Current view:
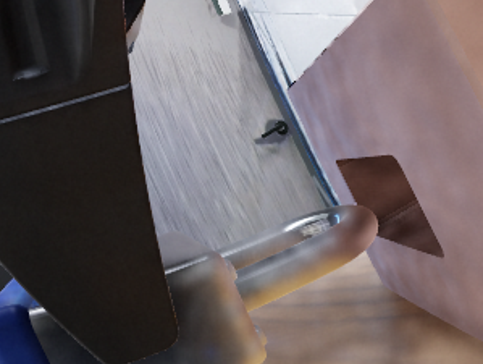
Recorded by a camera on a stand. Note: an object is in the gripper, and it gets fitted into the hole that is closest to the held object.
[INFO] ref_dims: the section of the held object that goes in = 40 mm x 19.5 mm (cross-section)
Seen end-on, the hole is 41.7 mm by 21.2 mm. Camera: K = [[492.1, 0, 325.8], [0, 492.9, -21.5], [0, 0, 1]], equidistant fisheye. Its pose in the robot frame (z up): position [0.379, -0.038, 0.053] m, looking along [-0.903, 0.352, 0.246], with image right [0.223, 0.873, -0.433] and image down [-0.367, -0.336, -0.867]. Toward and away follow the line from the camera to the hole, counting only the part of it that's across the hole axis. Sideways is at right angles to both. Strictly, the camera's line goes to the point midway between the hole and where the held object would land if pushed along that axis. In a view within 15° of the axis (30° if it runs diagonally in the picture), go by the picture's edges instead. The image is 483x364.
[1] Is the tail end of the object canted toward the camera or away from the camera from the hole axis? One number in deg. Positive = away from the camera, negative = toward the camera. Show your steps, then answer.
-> If it were straight, the object would be seen about 77° from end-on
It's seen about 64° from end-on
Its tail end leans 77 - 64 = 13° toward the camera, so its leading end points away from the camera
Answer: -13

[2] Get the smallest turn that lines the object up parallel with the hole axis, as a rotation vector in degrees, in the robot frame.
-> [4, 0, -12]

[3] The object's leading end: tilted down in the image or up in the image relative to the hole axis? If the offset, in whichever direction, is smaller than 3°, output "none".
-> none

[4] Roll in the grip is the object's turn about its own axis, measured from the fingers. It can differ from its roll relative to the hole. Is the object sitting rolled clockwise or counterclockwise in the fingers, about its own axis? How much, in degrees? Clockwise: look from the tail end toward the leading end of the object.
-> clockwise, 4°

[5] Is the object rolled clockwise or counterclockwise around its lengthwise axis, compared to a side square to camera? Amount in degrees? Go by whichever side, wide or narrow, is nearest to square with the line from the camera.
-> clockwise, 14°

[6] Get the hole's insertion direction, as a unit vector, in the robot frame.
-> [0.00, 1.00, 0.00]

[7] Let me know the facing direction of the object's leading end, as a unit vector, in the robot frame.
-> [-0.22, 0.97, -0.07]
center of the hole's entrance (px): (380, 202)
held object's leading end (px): (365, 214)
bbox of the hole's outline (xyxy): [334, 154, 447, 259]
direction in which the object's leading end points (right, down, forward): [0.83, -0.19, 0.52]
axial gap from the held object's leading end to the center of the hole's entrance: 4.0 mm
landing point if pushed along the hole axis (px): (382, 204)
